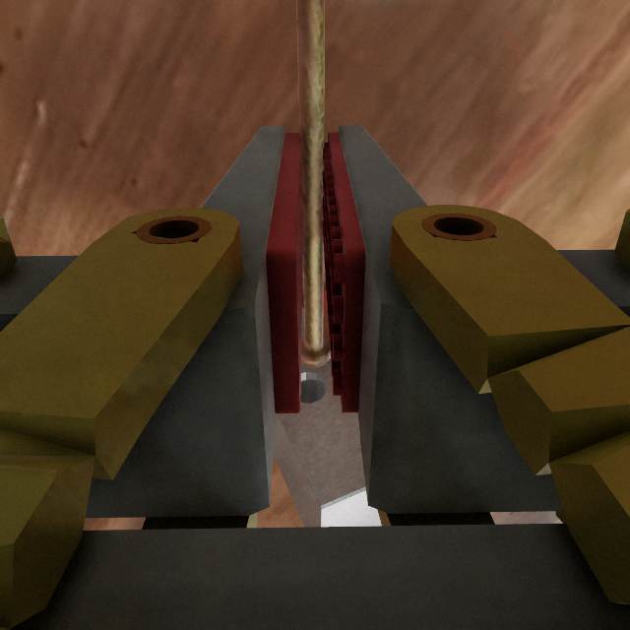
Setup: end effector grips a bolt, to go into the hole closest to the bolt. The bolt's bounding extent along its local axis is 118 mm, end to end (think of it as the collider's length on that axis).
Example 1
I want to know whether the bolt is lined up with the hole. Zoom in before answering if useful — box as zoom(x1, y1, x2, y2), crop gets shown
zoom(220, 270, 420, 470)
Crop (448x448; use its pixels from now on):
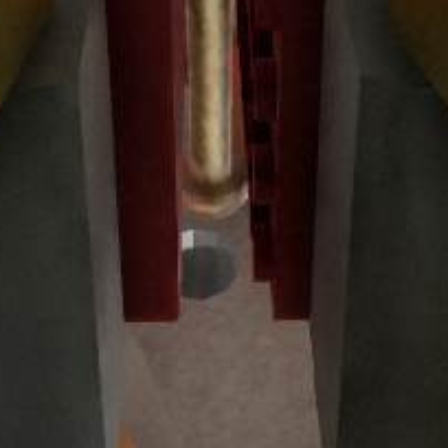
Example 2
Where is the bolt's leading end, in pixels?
(211, 195)
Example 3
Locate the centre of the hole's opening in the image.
(196, 263)
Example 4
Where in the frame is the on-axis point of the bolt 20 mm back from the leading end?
(209, 59)
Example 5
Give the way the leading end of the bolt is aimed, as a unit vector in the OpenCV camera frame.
[0.01, 0.75, 0.66]
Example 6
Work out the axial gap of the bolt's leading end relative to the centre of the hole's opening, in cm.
1.20 cm
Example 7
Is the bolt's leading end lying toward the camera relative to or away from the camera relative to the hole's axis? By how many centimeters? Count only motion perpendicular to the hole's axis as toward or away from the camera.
away, 0.07 cm
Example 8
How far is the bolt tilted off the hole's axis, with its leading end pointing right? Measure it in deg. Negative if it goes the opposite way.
1
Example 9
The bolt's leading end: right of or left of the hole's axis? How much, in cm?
right, 0.17 cm
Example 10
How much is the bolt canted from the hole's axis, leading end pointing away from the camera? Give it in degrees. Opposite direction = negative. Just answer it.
-5
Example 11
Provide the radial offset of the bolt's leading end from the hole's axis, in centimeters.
0.18 cm
